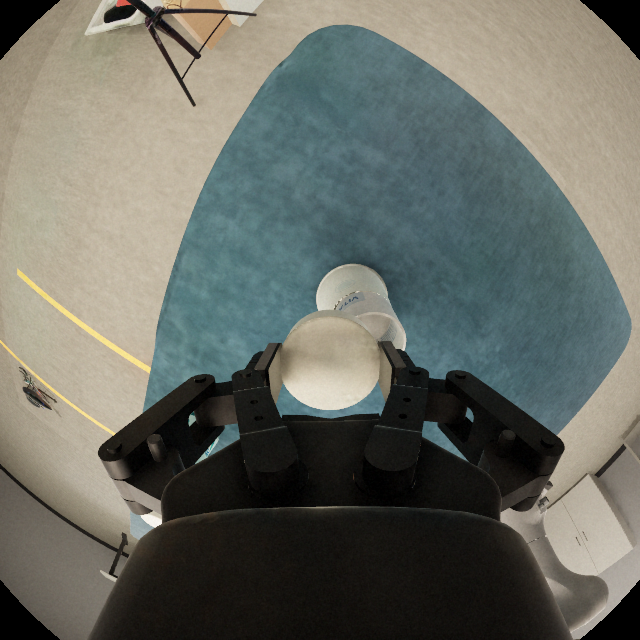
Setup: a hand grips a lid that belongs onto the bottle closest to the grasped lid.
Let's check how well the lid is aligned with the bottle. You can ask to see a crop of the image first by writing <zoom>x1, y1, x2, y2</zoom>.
<zoom>220, 230, 470, 480</zoom>
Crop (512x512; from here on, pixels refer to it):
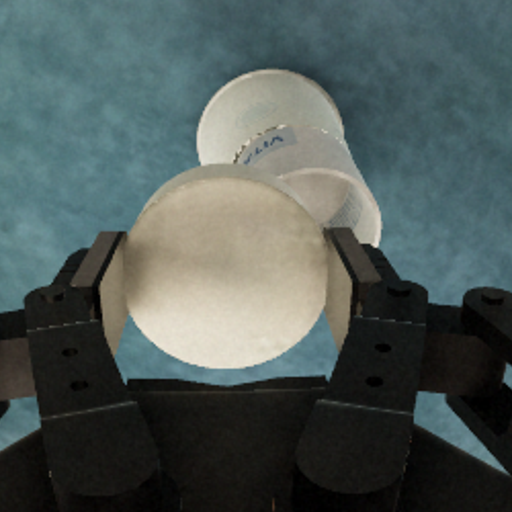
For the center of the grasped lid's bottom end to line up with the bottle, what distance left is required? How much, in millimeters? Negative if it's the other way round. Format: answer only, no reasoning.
-27
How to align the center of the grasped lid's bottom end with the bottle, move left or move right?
Right
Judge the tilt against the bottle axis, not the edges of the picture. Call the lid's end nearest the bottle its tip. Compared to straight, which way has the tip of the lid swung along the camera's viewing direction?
Away from the camera
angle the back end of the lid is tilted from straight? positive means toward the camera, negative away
+9°
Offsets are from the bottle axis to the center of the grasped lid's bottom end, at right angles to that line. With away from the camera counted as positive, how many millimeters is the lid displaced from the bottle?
-14 mm
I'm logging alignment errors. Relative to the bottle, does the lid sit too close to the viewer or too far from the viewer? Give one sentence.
It sits too close to the viewer.
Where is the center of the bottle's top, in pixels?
(311, 235)
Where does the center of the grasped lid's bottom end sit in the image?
(225, 253)
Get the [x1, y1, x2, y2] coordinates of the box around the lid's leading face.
[132, 162, 317, 333]
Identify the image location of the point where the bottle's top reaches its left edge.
(239, 249)
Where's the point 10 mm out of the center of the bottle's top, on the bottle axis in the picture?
(316, 250)
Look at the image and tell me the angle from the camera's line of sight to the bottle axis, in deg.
31°
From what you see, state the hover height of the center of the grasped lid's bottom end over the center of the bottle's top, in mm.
25 mm
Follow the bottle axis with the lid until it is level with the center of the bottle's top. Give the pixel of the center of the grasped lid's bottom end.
(223, 213)
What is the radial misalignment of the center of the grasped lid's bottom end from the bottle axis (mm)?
30 mm
